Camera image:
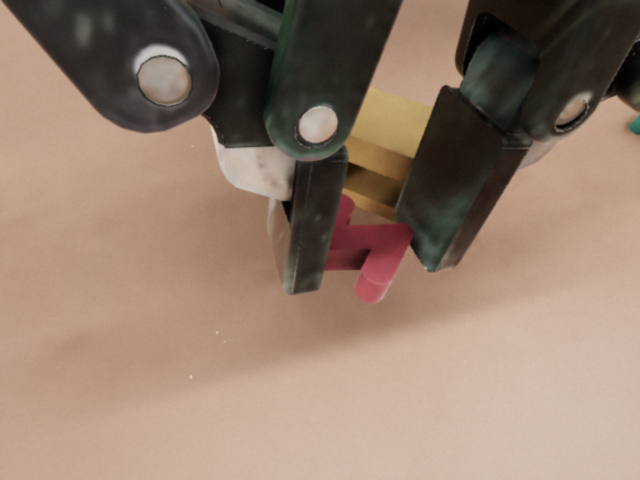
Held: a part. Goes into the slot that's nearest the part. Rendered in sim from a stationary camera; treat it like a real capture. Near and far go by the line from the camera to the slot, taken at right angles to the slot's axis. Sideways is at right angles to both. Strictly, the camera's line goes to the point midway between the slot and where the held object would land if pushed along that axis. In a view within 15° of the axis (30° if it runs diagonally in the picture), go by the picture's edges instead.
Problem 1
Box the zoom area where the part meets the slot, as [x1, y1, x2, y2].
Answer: [310, 150, 510, 350]
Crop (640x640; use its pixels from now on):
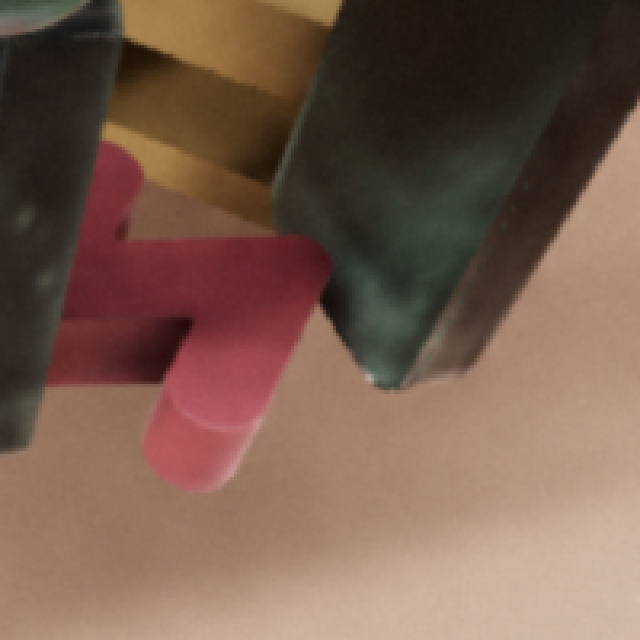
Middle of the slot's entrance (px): [195, 112]
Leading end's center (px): [194, 218]
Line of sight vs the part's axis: 43.8°
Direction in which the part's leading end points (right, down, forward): [0.44, -0.64, 0.64]
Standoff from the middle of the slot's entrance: 11.0 mm
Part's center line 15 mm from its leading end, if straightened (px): [121, 329]
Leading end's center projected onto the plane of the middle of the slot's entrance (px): [239, 150]
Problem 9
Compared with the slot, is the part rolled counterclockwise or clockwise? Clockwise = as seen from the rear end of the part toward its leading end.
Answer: Clockwise
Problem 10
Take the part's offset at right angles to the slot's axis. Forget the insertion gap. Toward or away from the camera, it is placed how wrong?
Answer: Too far away from the camera
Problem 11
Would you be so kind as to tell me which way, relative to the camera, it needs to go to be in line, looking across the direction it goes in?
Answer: Toward the camera
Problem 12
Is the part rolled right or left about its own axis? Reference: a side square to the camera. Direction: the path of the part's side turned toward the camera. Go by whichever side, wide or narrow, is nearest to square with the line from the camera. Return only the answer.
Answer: Left
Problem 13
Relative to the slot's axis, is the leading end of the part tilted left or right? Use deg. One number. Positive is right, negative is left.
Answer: -2.0
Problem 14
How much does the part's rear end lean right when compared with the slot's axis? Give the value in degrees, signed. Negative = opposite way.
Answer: 2.0
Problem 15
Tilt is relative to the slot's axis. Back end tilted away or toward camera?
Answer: away
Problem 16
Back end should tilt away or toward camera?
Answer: toward
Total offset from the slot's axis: 5.2 mm
